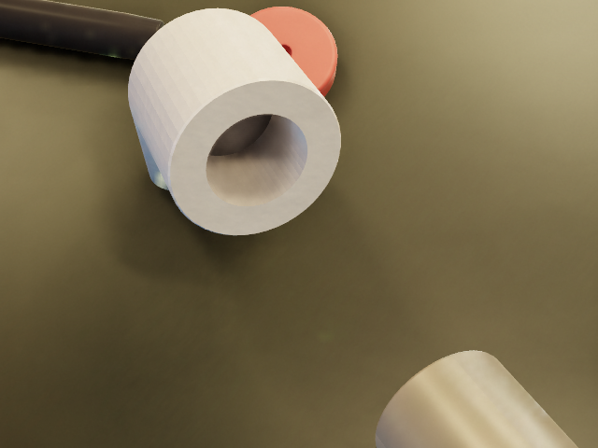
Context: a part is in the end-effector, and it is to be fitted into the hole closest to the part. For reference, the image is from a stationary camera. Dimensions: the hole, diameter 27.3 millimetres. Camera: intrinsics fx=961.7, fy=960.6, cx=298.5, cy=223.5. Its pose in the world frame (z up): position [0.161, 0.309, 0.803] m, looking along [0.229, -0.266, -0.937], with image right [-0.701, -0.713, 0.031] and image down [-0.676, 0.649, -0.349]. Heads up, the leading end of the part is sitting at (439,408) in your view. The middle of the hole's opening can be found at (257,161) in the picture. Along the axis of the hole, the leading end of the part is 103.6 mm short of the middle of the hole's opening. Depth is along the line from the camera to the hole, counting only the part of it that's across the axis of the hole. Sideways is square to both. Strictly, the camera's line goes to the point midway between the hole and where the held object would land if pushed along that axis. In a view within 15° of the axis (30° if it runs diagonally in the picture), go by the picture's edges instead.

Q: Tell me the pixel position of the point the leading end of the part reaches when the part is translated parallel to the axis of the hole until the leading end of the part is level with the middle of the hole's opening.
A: (237,106)
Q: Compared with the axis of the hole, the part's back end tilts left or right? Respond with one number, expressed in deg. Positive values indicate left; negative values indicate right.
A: -5
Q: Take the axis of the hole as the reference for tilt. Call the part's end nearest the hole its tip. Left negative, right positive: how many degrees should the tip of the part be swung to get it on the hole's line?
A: 5°
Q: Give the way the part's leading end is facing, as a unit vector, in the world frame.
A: [0.85, -0.22, -0.48]
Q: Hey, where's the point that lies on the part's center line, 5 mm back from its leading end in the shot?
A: (457,429)
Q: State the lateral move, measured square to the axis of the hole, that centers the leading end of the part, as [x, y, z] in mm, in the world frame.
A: [-9.0, 1.9, -15.3]
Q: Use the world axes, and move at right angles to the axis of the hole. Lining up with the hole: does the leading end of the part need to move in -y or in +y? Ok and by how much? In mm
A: 2 mm +y
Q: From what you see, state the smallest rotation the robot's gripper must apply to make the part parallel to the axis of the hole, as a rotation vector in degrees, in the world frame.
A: [-2, 3, -5]
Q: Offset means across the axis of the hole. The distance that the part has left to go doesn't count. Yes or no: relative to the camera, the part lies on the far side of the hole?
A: No
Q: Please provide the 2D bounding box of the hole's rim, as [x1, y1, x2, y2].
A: [205, 114, 307, 206]
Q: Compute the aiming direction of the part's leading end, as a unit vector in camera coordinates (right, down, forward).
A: [-0.45, -0.55, 0.70]
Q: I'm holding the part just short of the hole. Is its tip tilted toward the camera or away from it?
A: Toward the camera.
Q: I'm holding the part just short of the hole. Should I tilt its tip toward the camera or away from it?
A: Away from the camera.
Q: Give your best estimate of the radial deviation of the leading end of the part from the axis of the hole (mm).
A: 18
